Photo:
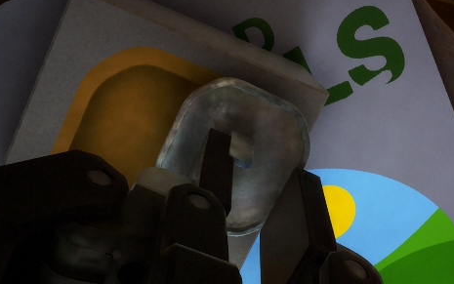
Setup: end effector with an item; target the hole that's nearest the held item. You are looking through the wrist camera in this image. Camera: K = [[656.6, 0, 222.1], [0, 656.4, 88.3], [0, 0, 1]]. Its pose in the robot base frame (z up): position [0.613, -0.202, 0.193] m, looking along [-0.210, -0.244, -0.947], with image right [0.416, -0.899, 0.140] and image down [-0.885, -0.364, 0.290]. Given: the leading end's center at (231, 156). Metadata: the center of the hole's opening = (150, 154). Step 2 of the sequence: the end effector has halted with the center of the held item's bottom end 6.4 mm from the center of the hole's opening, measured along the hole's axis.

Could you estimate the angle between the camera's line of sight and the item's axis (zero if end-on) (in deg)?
23.9°
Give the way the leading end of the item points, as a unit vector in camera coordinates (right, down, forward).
[0.06, -0.31, 0.95]
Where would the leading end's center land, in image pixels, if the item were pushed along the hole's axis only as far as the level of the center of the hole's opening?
(228, 146)
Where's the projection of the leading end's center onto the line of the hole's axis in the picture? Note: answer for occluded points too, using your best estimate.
(151, 164)
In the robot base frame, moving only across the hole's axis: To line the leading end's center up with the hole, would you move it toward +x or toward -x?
-x
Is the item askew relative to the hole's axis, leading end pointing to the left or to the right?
right
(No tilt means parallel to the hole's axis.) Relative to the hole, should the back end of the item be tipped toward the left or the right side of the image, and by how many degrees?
Toward the right side, 11.7 degrees
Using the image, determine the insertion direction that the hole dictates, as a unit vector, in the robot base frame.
[0.00, 0.00, -1.00]
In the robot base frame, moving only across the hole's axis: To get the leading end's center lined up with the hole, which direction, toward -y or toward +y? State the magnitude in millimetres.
+y, 18.1 mm
